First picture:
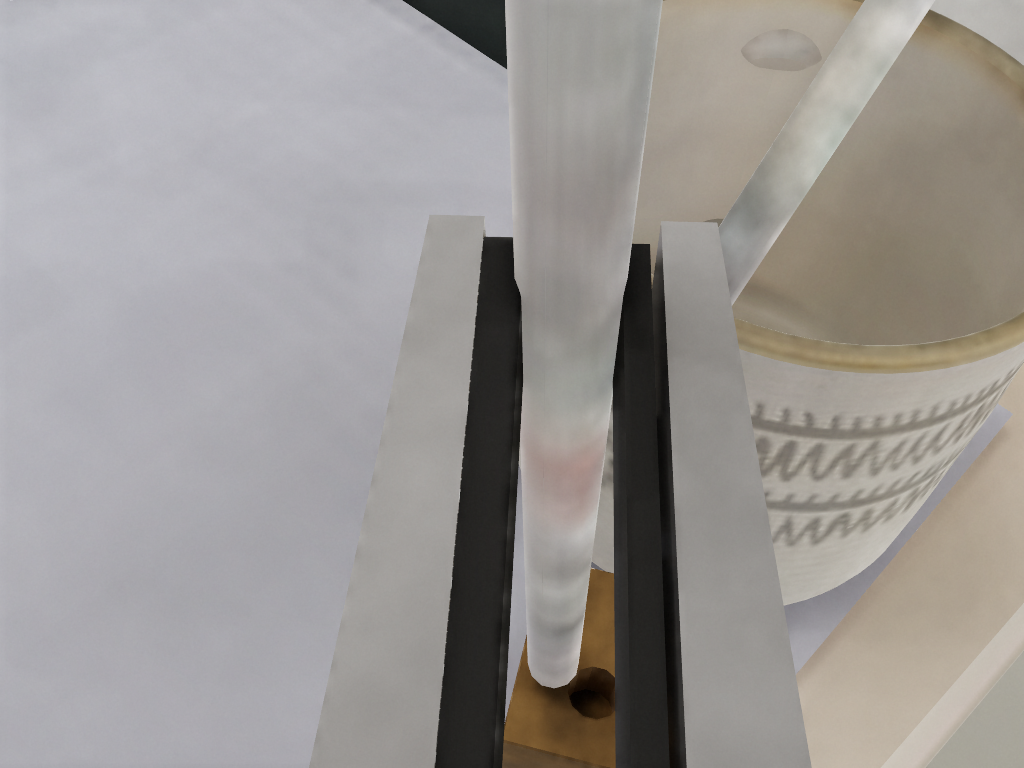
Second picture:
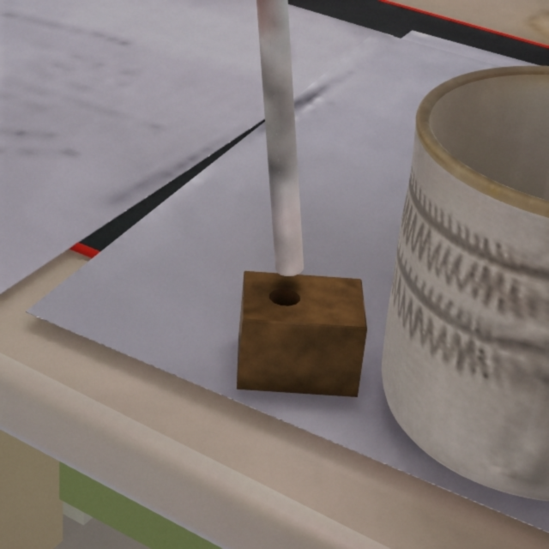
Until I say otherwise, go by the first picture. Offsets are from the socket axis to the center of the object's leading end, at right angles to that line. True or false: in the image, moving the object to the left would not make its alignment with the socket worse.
False

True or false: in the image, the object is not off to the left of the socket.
False

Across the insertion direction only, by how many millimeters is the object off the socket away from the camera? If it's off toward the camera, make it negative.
+0.7 mm

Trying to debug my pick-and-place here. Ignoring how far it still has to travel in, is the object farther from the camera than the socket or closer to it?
Farther

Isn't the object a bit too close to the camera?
No

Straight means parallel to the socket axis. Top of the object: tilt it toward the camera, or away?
Away

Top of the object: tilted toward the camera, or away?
Toward

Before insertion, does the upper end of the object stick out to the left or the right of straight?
left
